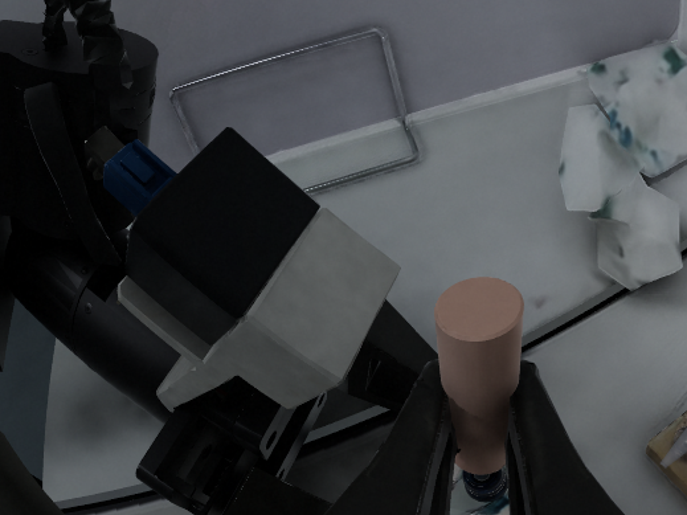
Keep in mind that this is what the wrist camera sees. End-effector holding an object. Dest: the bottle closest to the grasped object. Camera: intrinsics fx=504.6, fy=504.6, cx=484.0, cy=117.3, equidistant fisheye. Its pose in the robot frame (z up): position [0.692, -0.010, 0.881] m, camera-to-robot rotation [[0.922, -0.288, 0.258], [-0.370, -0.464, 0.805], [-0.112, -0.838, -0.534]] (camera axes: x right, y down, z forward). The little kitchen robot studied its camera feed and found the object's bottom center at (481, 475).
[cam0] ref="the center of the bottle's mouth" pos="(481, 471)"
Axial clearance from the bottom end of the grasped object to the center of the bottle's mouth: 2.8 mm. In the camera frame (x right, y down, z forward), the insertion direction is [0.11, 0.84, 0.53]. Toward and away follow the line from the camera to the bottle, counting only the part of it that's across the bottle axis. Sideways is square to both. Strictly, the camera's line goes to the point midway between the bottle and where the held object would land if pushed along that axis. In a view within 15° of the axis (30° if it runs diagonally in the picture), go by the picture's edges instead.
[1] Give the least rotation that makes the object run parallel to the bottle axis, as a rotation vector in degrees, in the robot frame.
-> [-2, -6, 0]
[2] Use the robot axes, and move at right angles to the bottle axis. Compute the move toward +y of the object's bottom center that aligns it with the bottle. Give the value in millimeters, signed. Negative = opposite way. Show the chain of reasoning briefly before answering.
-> Move to the right ≈ 0.4 mm, along [1.00, -0.02, 0.00]
Move further from the camera ≈ 2.0 mm, along [0.02, 1.00, 0.00]
y: 0.4 × -0.02 + 2.0 × 1.0 = 2.0 mm
=> +2.0
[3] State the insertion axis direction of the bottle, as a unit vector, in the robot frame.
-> [0.00, 0.00, -1.00]
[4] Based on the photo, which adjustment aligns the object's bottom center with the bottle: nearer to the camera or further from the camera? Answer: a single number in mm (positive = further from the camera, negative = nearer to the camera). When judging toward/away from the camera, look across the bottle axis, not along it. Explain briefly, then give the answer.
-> Bottom at (481, 475), bottle at (481, 471)
Gap along the axis ≈ 2.8 mm
Pushed straight in, it lands at (482, 477)
Its miss has a component of 6.3 px nearer to the camera
Scale that way ≈ 3.11 px/mm
Offset = 6.3 / 3.11 = 2.0 mm
=> +2.0
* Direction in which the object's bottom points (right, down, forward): [0.00, 0.85, 0.53]
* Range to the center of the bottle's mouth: 15.7 cm
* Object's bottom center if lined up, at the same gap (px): (480, 468)
